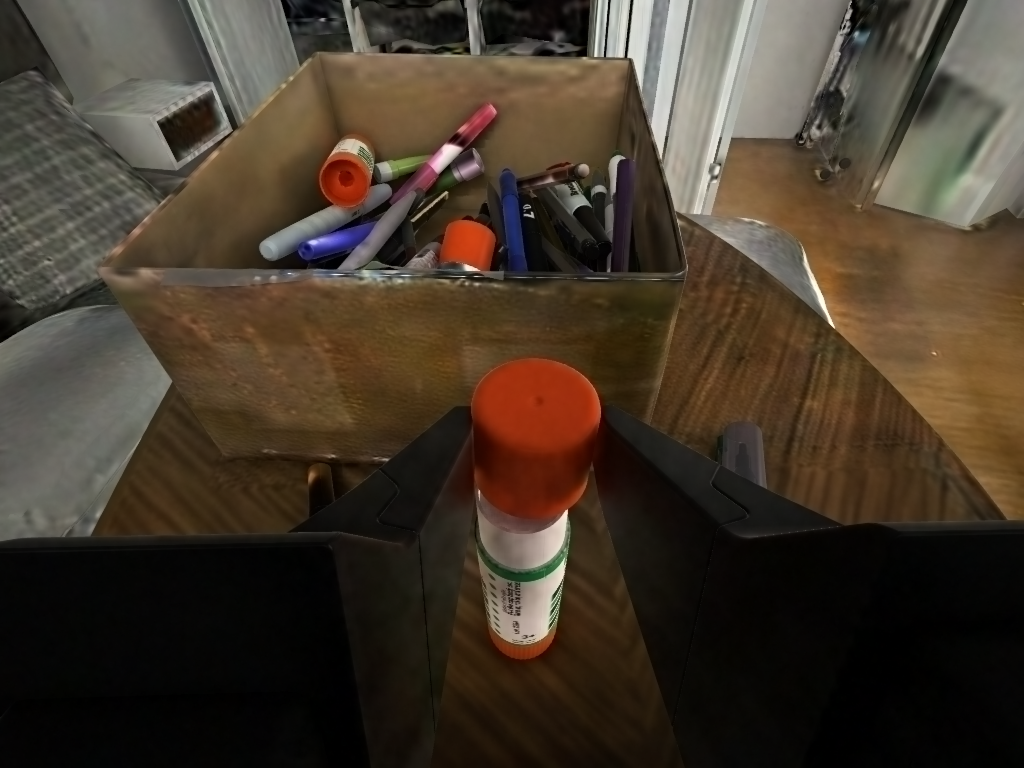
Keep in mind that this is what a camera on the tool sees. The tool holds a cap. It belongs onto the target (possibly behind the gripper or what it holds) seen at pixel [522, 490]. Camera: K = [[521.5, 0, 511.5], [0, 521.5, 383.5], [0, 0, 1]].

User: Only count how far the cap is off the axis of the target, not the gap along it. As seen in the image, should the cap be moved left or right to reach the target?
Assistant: Left
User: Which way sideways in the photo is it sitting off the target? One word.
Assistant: right
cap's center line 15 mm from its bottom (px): [534, 426]
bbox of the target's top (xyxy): [474, 450, 570, 534]
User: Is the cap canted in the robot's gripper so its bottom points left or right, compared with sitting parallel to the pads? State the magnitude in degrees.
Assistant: 0 degrees
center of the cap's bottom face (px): [531, 468]
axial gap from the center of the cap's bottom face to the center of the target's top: 10 mm
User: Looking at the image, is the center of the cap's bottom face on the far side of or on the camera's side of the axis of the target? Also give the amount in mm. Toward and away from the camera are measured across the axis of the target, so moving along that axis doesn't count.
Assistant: 0 mm
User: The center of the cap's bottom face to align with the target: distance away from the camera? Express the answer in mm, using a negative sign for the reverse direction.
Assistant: 0
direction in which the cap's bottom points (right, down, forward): [-0.02, 0.69, 0.73]
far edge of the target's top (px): [523, 450]
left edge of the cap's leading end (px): [474, 466]
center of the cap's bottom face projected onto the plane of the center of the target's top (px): [530, 491]
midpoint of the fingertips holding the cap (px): [531, 429]
